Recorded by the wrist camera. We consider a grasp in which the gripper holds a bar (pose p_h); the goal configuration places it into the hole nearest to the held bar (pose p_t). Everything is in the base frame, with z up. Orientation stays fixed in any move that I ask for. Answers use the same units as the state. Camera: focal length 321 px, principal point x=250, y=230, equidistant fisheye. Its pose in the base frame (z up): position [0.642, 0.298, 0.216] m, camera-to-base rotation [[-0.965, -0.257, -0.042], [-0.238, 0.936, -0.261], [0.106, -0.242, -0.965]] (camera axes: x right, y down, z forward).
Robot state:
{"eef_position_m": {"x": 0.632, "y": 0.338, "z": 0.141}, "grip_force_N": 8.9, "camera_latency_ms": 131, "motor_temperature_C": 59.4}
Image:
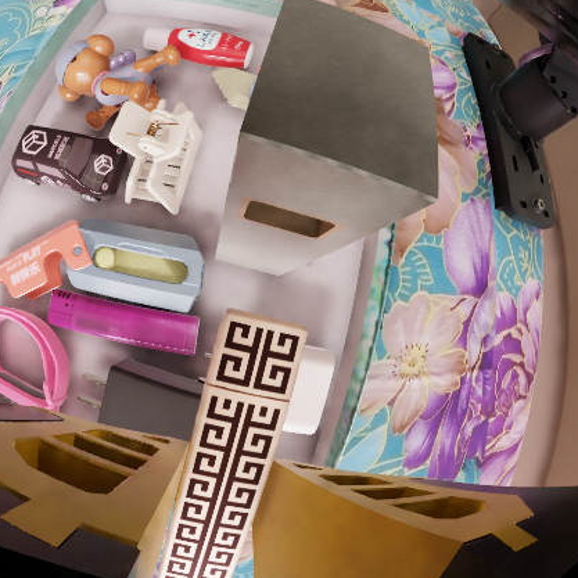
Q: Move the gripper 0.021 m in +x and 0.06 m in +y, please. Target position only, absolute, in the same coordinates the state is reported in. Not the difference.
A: {"x": 0.653, "y": 0.398, "z": 0.141}
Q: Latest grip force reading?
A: 8.9 N
